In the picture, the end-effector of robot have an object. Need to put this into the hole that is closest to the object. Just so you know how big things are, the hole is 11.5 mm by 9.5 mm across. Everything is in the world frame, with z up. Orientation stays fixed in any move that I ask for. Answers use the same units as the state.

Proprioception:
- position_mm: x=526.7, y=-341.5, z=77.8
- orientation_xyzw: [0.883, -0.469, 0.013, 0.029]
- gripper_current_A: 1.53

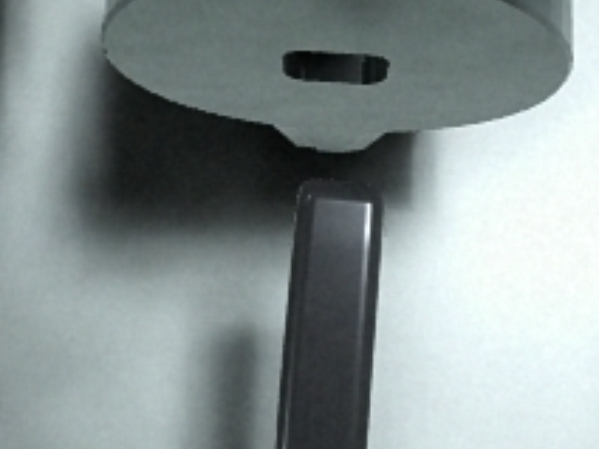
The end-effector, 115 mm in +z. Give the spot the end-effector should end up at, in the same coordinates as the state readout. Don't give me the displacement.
x=526.7, y=-341.5, z=192.8
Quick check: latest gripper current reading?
1.53 A
